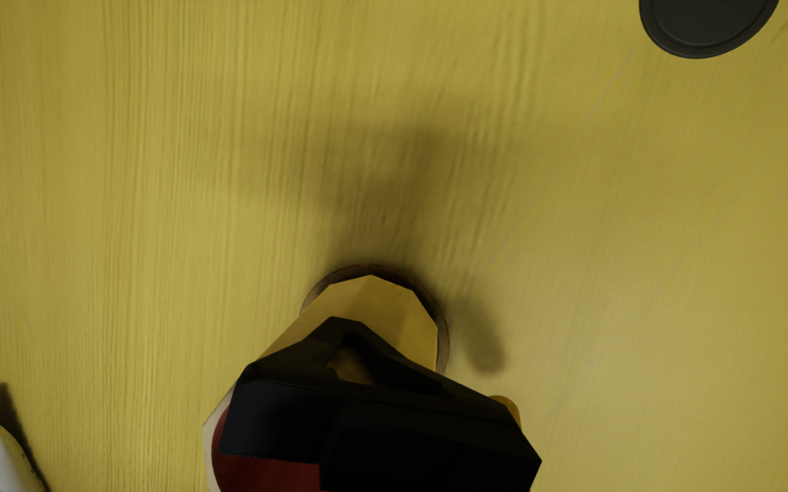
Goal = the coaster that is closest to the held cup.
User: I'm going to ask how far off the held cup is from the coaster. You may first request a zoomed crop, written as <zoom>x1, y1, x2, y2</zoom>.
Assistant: <zoom>280, 152, 620, 492</zoom>
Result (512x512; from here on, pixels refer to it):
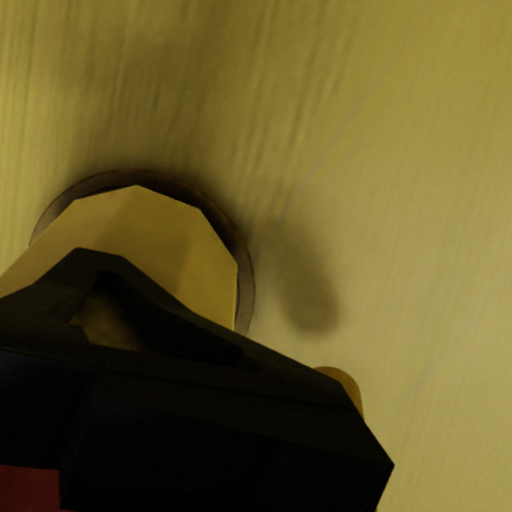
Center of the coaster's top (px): (135, 286)
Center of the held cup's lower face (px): (136, 282)
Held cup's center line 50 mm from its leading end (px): (104, 354)
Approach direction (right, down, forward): [0.21, -0.20, 0.96]
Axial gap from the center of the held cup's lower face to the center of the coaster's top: 8.7 mm
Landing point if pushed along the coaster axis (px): (142, 273)
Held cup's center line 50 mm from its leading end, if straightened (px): (94, 348)
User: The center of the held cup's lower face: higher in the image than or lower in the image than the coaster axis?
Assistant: Higher
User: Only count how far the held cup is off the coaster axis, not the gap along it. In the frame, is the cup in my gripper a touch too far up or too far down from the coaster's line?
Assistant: up
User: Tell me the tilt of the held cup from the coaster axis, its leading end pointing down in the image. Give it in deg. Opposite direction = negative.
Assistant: -2
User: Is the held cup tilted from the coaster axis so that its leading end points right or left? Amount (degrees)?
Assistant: Left, 4°
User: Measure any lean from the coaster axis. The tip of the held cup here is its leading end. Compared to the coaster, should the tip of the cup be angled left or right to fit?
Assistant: Right.
